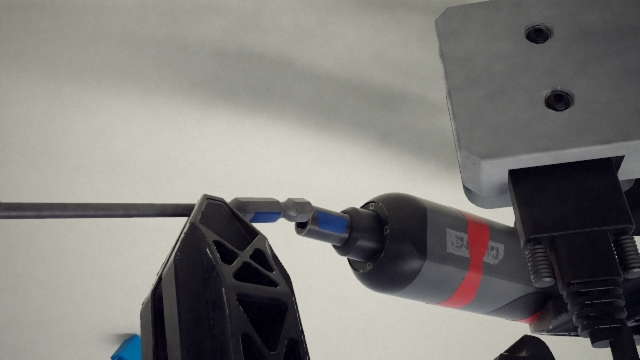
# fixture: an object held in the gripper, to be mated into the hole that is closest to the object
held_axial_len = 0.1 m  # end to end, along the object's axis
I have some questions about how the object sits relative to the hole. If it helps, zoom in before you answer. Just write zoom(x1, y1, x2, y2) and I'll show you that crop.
zoom(240, 140, 410, 310)
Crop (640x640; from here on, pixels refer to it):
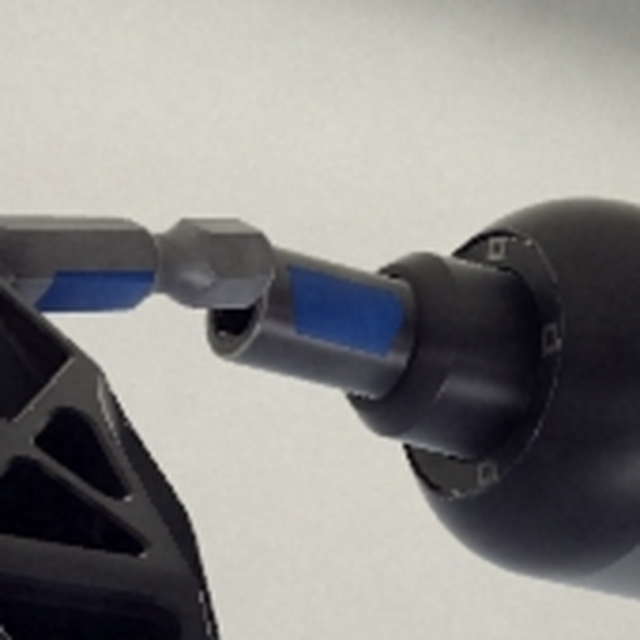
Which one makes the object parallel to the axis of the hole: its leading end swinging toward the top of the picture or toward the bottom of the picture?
down
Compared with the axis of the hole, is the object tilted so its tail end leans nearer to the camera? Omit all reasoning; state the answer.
yes
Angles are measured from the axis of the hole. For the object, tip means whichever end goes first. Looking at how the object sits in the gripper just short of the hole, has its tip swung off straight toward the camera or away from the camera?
Its tip has swung 15° away from the camera.
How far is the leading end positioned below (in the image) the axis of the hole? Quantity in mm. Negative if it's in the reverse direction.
-3
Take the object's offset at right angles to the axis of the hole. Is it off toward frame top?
Yes
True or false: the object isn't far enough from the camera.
True
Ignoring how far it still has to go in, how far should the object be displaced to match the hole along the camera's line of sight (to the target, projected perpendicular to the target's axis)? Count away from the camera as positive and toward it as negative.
+8 mm
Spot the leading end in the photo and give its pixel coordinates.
(252, 263)
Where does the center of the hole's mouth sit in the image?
(235, 299)
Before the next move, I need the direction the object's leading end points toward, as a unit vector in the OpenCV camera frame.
[0.73, 0.03, 0.68]
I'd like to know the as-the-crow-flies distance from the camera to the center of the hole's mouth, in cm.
19.9 cm
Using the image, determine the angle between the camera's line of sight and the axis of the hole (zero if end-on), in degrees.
62
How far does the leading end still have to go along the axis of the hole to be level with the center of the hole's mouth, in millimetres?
4 mm
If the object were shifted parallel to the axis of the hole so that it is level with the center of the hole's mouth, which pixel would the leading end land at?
(291, 274)
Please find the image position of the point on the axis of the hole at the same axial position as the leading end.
(196, 289)
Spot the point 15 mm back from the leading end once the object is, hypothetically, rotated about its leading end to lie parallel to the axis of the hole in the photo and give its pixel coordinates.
(84, 217)
